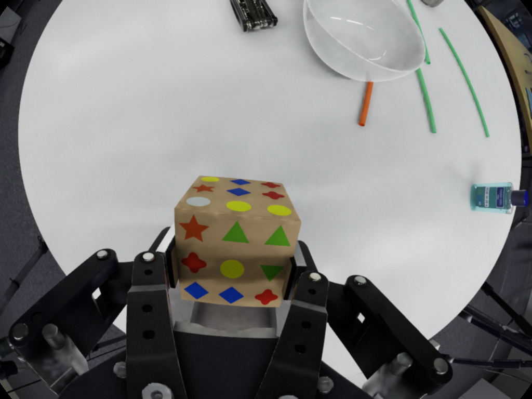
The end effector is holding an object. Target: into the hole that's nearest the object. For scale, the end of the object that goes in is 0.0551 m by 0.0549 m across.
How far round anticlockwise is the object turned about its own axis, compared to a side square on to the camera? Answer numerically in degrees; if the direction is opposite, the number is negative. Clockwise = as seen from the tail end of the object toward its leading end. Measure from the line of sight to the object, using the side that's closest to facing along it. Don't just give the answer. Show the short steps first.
Across its leading end, its midline runs from (191, 271) to (276, 276)
Square to the camera, that would run from (190, 271) to (276, 276)
So it's rolled about 1° clockwise
=> -1
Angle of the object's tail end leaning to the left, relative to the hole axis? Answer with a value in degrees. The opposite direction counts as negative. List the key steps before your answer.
Leading end at (233, 274)
50 mm back along its center line: (237, 200)
If it were straight, that would be at (238, 204)
The difference has a component of 1.5 px to the left
At about 1.96 px/mm, that's 1.5 / 1.96 = 0.8 mm
Its tail end leans asin(0.8 / 50) = 1° that way, so its leading end points to the right
=> 1
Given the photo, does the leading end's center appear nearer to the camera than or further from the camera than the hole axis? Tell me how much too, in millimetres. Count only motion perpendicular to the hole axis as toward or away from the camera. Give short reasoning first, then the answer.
Leading end at (233, 274), hole at (235, 299)
Gap along the axis ≈ 25.7 mm
Pushed straight in, it lands at (232, 299)
Its miss has a component of 0.4 px nearer to the camera
Scale that way ≈ 1.09 px/mm
Offset = 0.4 / 1.09 = 0.4 mm
=> 0.4 mm nearer
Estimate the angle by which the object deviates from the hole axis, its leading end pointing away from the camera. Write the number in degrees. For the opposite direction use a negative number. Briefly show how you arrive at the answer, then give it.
Leading end at (233, 274)
50 mm back along its center line: (237, 200)
If it were straight, that would be at (238, 204)
The difference has a component of 4.0 px further from the camera
At about 0.9 px/mm, that's 4.0 / 0.9 = 4.4 mm
Its tail end leans asin(4.4 / 50) = 5° that way, so its leading end points nearer to the camera
=> -5
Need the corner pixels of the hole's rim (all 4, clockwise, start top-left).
(202, 268), (272, 274), (278, 335), (188, 328)
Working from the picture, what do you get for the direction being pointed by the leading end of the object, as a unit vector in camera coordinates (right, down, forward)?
[-0.11, 0.93, 0.35]
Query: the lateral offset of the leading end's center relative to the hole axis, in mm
2.3
